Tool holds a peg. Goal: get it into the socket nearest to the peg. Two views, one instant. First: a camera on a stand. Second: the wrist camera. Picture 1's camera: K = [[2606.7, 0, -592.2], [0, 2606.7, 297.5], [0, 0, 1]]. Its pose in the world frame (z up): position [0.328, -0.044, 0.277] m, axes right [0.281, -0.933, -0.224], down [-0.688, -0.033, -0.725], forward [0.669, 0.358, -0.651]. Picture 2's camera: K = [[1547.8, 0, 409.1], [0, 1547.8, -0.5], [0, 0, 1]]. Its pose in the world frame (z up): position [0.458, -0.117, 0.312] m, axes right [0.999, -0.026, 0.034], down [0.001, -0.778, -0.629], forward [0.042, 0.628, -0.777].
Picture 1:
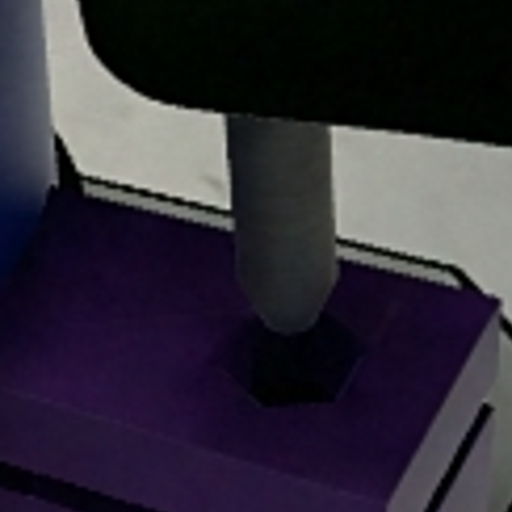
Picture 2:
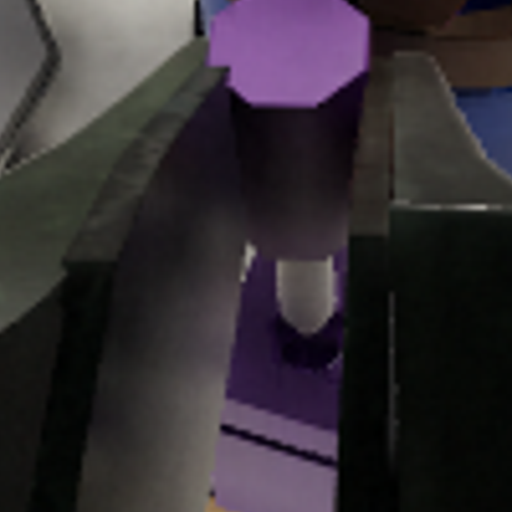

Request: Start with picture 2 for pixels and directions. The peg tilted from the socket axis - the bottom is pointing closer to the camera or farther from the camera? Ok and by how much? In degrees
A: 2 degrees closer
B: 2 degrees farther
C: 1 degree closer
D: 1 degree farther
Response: A

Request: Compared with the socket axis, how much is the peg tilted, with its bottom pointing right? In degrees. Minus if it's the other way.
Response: +1

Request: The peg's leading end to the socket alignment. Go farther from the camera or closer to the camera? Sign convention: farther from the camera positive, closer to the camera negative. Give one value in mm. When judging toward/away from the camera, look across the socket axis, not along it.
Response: 0.0
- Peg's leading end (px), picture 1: (290, 319)
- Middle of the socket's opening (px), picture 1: (291, 354)
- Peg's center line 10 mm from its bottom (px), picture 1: (282, 204)
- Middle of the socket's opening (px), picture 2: (310, 336)
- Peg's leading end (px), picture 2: (308, 322)
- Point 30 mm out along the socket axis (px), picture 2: (305, 195)
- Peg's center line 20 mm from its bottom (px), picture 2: (301, 223)
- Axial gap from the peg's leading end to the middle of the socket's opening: 3.3 mm
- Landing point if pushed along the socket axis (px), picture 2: (309, 335)
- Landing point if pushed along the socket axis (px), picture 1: (290, 356)
